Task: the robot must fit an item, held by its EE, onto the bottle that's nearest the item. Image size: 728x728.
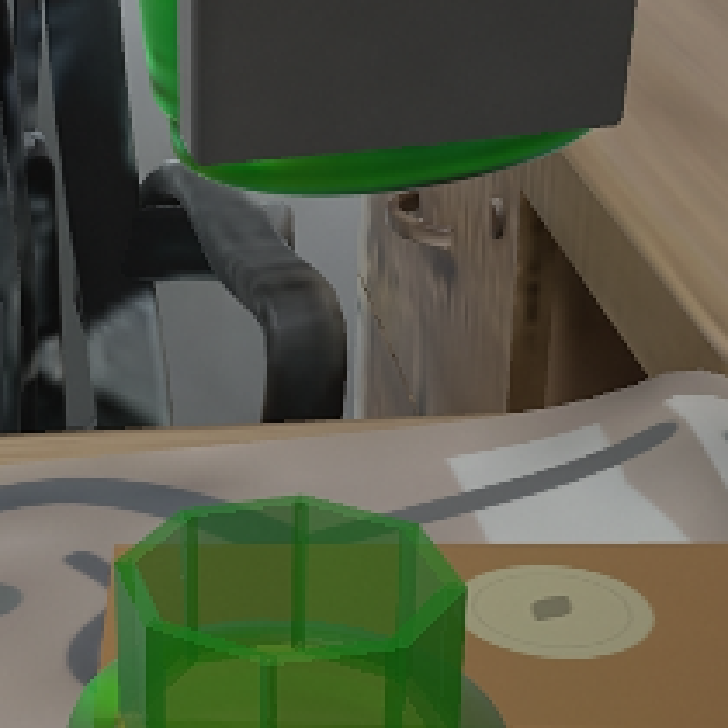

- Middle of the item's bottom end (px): [389, 117]
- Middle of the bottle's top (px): [285, 573]
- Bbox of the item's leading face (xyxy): [173, 46, 620, 199]
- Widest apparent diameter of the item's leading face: 450 px
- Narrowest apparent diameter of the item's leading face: 142 px

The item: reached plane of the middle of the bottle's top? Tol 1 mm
No
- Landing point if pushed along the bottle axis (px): [375, 547]

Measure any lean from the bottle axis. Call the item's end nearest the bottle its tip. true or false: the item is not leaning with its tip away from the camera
false

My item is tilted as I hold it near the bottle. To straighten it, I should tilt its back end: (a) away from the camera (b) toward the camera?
a

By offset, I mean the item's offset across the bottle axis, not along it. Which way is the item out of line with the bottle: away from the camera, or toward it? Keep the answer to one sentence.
It is out of line away from the camera.

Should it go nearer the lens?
Yes

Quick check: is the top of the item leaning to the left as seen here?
Yes.

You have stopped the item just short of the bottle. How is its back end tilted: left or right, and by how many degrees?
Left, 6°

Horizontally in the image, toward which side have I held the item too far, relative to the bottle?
The right.

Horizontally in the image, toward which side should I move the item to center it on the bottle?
The left.
